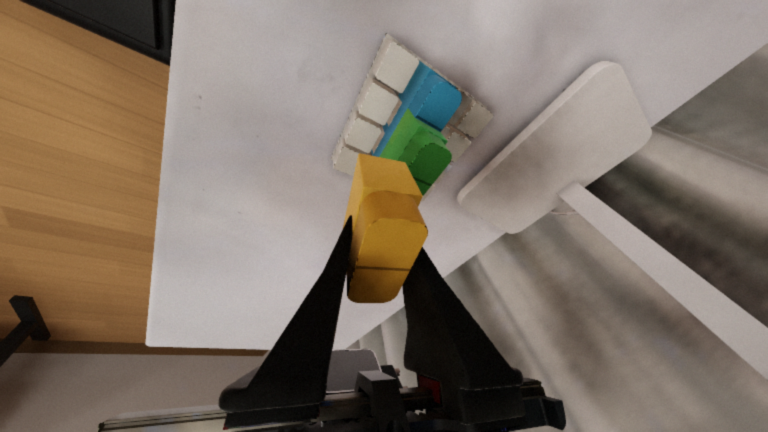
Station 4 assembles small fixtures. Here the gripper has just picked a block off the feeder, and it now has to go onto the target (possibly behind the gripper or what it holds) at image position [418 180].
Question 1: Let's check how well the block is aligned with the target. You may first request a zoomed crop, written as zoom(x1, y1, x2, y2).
zoom(250, 60, 500, 310)
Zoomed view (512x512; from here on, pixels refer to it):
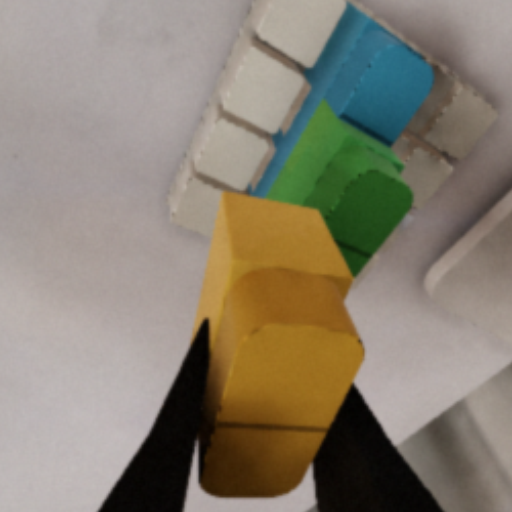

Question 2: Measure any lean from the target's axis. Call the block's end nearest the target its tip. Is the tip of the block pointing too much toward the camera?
No

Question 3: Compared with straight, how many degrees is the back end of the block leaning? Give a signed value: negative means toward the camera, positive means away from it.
-5.5°

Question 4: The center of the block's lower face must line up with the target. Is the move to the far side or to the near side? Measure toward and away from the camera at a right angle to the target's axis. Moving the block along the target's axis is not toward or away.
Far side

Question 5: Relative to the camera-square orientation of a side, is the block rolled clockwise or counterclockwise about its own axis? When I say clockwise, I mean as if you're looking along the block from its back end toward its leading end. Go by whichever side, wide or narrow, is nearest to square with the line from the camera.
Clockwise

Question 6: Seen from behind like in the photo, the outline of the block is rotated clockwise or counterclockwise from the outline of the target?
counterclockwise

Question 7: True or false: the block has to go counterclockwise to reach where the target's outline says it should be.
False.
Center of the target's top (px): [345, 245]
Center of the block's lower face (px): [248, 287]
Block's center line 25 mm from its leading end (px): [257, 336]
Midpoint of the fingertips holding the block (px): [260, 326]
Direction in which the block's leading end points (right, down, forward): [-0.15, -0.62, 0.77]
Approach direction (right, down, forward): [-0.16, -0.69, 0.71]
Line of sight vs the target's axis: 39.1 deg
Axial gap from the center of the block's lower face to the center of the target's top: 22.9 mm
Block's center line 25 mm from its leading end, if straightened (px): [258, 342]
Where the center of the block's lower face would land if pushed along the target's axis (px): [240, 247]
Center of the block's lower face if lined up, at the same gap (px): [362, 284]
